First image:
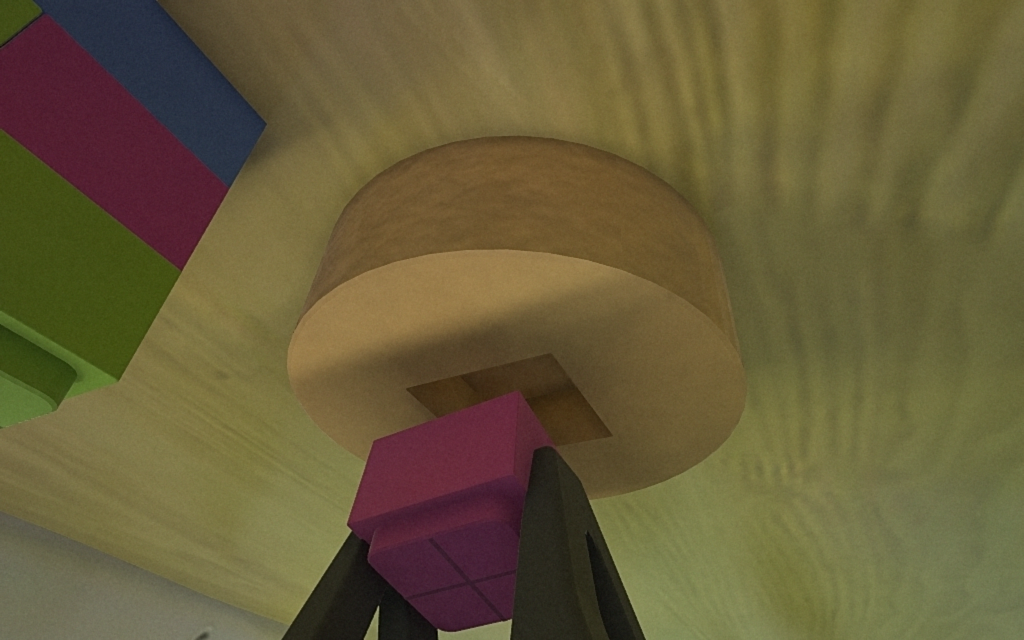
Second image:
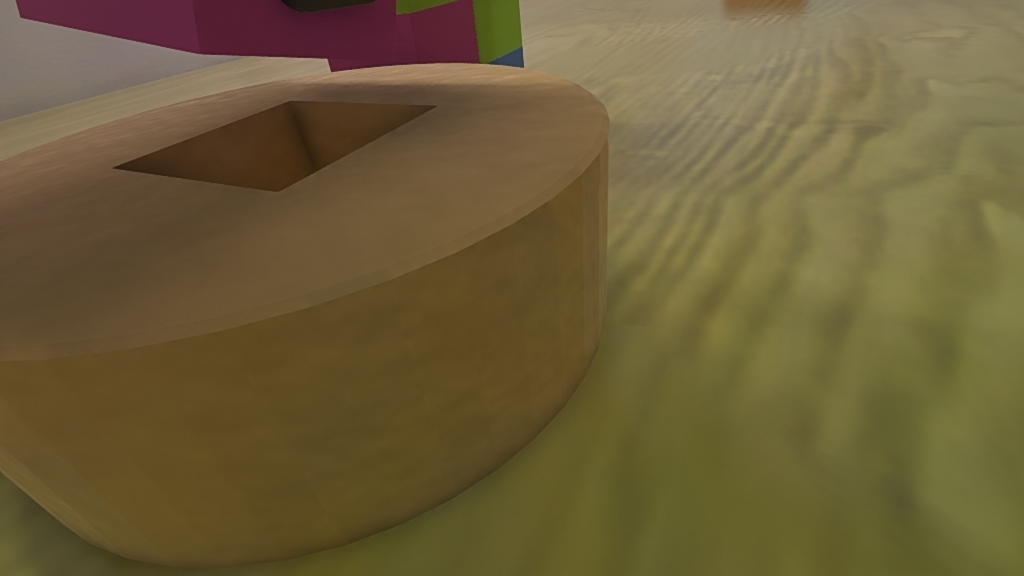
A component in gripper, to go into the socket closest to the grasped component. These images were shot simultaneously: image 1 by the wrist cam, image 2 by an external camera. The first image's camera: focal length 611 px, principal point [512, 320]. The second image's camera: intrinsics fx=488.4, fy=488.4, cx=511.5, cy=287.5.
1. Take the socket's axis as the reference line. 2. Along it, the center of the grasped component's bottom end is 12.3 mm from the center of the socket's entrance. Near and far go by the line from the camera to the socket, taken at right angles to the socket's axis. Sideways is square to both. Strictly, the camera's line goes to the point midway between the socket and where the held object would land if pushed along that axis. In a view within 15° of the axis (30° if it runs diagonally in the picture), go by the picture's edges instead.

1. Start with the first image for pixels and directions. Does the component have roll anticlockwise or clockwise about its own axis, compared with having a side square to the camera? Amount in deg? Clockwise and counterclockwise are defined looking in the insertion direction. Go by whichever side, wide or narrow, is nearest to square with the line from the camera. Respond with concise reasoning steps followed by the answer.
Across its leading end, its midline runs from [415, 490] to [555, 447]
Square to the camera, that would run from [403, 460] to [562, 478]
So it's rolled about 33° anticlockwise
So: anticlockwise, 33°

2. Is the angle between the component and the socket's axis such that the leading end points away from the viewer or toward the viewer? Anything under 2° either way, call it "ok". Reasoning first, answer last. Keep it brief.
If it were straight, the component would be seen about 64° from end-on
It's seen about 49° from end-on
Its tail end leans 64 - 49 = 15° toward the viewer, so its leading end points away from the viewer
So: away

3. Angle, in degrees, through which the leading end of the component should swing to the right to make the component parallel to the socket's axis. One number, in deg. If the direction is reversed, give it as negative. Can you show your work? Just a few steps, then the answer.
Leading end at [483, 469]
20 mm back along its center line: [472, 559]
If it were straight, that would be at [471, 573]
The difference has a component of 0.3 px to the right
At about 5.7 px/mm, that's 0.3 / 5.7 = 0.1 mm
Its tail end leans asin(0.1 / 20) = 0° that way
So: 0

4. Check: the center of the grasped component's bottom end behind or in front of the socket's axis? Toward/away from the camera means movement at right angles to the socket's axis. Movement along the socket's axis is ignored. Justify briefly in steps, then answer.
The first image: leading end at [483, 469], socket at [512, 413]
The second image: leading end at [230, 41], socket at [285, 134]
Let g be the gap along the axis, d the offset away from the first image's camera, and s the offset to the right in the first image
s ≈ -4.9 mm
In the first image it looks 11.6 mm out along the axis: 0.86 g + 0.51 d + 0.01 s = 11.6
In the second image it looks -2.7 mm across the axis (right is positive): -0.99 d + 0.12 s = -2.7
Solving: g = 12.3 mm, d = 2.1 mm
So: behind

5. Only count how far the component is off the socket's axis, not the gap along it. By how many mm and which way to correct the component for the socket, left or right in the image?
4.9 mm right

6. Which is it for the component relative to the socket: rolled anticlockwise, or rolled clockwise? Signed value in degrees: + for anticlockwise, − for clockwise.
0

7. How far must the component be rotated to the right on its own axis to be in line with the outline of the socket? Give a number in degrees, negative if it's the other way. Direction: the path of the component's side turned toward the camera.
0

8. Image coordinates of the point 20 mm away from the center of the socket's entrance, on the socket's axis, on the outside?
[505, 504]

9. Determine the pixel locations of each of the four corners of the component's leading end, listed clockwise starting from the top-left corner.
[372, 440], [518, 390], [588, 496], [453, 534]

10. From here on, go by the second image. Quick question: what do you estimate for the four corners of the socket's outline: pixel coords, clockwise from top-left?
[110, 168], [290, 100], [438, 105], [278, 192]

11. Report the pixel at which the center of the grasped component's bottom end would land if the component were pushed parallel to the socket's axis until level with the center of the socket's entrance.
[264, 131]

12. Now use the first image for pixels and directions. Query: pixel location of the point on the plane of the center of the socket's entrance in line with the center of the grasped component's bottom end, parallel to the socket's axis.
[488, 416]

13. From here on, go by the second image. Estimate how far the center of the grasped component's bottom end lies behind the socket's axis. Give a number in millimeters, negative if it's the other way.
4.7

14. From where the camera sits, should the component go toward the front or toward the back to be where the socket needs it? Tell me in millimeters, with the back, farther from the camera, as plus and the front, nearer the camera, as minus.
-4.7 mm

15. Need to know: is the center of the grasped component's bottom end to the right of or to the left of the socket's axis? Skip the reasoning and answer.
left

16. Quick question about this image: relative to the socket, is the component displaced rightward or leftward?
It's displaced leftward.

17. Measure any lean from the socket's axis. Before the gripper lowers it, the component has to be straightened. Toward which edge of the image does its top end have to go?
Left

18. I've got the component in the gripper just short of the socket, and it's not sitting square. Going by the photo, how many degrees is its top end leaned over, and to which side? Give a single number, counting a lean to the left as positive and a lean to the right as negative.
-15°
